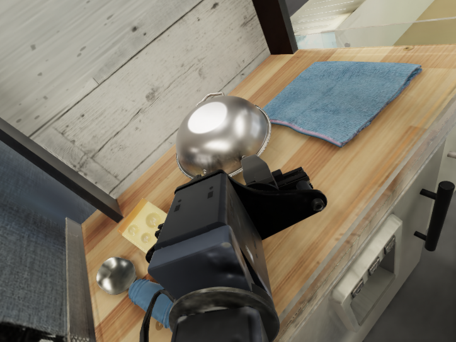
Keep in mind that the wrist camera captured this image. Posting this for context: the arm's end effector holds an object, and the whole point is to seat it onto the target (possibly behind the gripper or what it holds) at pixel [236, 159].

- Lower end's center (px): (222, 137)
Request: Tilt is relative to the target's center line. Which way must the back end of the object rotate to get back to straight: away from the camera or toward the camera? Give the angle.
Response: Away from the camera, 7°
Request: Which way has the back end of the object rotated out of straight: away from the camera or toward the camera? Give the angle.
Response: Toward the camera, 7°
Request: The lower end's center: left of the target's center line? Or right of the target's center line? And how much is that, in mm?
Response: Right, 0.4 mm
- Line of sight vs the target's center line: 49°
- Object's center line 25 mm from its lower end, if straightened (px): (210, 118)
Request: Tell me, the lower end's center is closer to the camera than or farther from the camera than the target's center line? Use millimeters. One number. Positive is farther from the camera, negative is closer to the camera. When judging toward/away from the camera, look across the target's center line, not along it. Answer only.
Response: -2.3
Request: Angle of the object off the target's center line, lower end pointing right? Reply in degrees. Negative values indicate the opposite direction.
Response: -1
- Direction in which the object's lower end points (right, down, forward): [0.42, 0.57, 0.70]
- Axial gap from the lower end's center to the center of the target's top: 34.1 mm
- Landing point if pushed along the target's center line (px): (237, 160)
